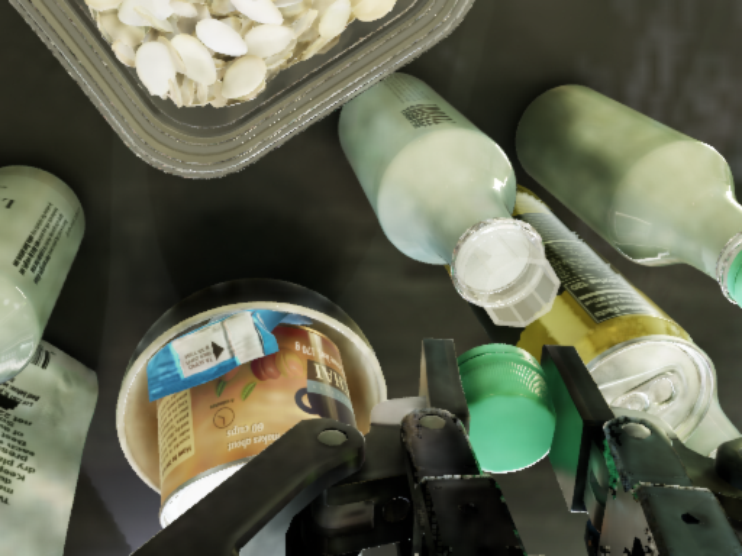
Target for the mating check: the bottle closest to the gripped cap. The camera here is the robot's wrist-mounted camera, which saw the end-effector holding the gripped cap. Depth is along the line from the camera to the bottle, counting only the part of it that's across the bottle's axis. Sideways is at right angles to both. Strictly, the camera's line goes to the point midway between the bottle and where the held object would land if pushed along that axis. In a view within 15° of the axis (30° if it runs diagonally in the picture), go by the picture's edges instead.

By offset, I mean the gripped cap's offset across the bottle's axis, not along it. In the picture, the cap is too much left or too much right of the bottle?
Too much left

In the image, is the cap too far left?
Yes

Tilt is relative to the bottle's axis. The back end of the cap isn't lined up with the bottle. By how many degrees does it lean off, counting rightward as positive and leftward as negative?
-11°

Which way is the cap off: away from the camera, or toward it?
away
